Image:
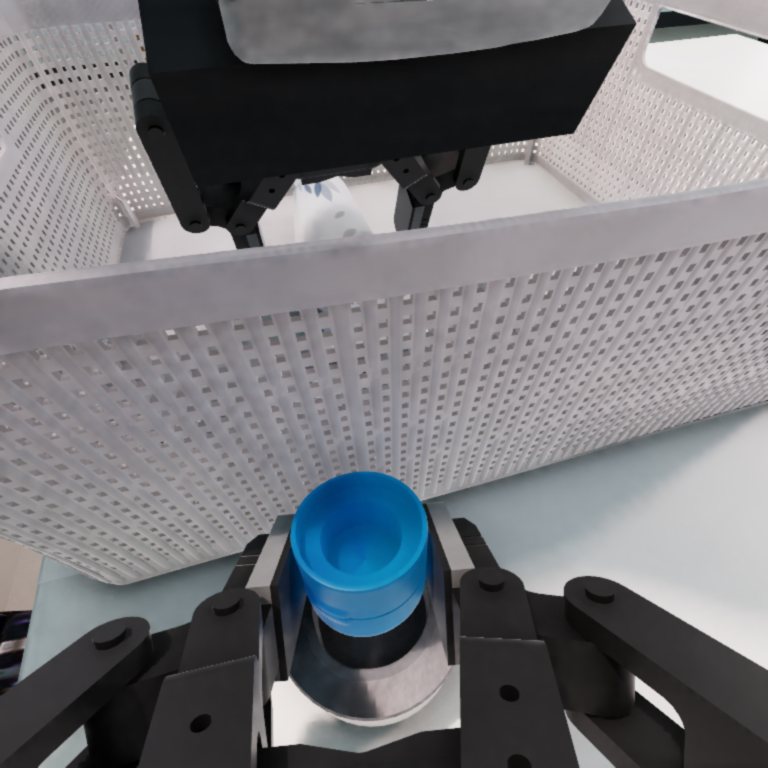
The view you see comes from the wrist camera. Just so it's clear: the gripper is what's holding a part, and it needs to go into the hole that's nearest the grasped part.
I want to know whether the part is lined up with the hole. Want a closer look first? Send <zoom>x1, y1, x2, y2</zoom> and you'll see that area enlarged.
<zoom>220, 400, 500, 680</zoom>
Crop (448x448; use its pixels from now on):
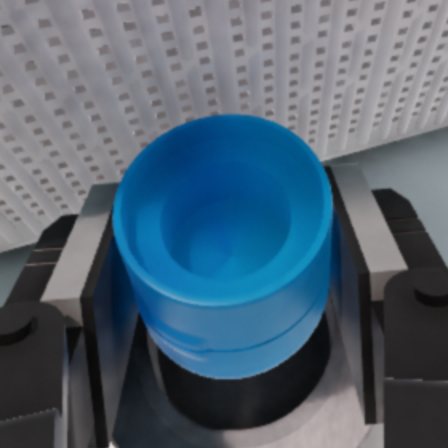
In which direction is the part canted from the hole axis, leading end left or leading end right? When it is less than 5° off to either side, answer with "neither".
neither
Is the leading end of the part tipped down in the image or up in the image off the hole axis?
Down
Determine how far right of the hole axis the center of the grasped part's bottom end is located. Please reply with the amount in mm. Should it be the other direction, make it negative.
-0.4
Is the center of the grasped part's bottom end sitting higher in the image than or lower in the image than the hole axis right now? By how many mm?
Higher, 3.5 mm
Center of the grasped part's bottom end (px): [235, 282]
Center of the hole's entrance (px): [239, 319]
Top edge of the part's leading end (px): [239, 200]
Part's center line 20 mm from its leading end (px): [226, 215]
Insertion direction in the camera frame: [0.02, 0.64, 0.77]
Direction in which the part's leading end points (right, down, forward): [0.05, 0.79, 0.61]
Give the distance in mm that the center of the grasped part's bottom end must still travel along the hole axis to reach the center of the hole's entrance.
Hard to tell from nearly end-on: roughly 5 to 21 mm. A look from the side would settle it.
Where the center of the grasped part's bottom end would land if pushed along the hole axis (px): [238, 299]
